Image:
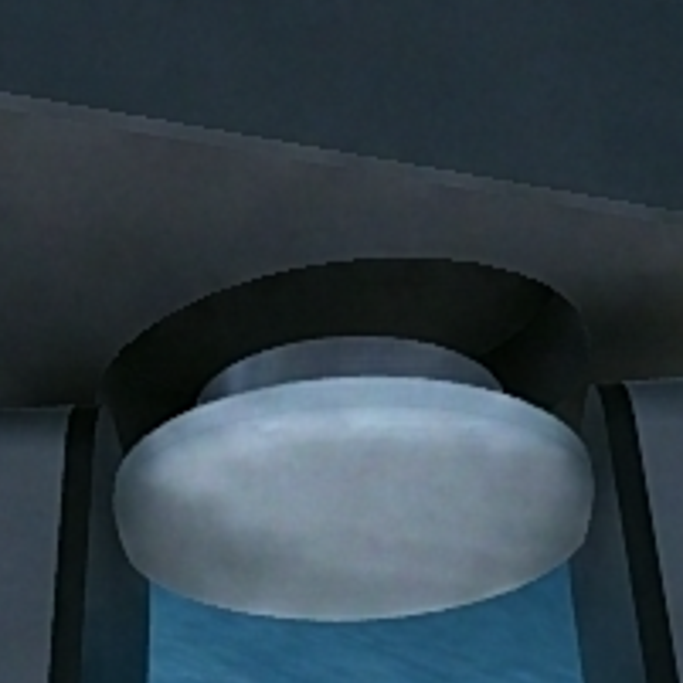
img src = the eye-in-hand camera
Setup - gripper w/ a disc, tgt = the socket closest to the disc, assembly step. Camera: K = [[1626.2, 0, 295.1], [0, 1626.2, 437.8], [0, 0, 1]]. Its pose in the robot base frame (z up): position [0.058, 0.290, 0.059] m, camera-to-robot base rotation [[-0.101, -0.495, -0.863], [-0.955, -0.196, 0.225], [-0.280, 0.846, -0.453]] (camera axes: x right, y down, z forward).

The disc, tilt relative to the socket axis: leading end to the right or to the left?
Right

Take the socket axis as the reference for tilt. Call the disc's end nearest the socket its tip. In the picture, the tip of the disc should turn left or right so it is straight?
left

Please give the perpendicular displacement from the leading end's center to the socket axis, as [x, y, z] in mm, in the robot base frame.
[0.1, 0.1, 0.0]

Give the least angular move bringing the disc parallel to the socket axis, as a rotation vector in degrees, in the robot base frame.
[5, -2, 0]

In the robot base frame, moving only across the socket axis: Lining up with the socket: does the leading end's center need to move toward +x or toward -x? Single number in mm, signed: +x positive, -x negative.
0.1

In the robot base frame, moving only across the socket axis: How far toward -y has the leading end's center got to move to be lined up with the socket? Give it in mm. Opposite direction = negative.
-0.1

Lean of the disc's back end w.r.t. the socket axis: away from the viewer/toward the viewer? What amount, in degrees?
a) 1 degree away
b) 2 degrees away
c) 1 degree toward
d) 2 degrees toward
d

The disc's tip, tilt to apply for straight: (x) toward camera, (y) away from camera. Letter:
x

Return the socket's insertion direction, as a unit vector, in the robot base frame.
[0.09, 0.39, -0.92]

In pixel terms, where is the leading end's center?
(349, 413)

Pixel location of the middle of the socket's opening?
(343, 389)

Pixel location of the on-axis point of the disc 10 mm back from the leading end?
(355, 563)

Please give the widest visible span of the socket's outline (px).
497 px

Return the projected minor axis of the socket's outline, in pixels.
223 px

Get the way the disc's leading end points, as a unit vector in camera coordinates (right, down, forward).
[-0.03, -0.90, 0.44]

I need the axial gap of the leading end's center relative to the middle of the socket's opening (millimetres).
1.7 mm

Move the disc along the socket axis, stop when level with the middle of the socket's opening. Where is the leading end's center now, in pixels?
(345, 389)

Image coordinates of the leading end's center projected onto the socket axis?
(347, 413)
